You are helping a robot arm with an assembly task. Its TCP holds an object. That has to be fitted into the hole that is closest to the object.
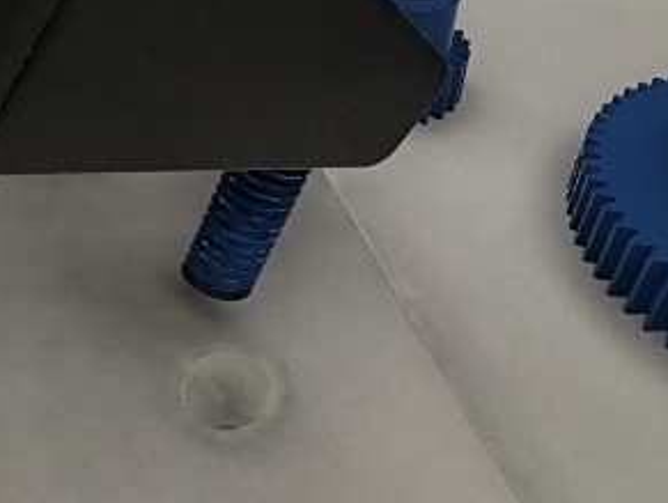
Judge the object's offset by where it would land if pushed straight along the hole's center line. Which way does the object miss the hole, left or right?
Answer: left
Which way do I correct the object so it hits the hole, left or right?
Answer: right
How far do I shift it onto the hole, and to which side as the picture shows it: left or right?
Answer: 0.8 mm to the right
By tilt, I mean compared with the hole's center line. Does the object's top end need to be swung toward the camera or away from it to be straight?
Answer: The top end needs to be swung toward the camera.
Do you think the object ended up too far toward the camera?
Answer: No
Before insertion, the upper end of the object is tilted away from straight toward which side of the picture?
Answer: Right
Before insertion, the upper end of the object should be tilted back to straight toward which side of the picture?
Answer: Left
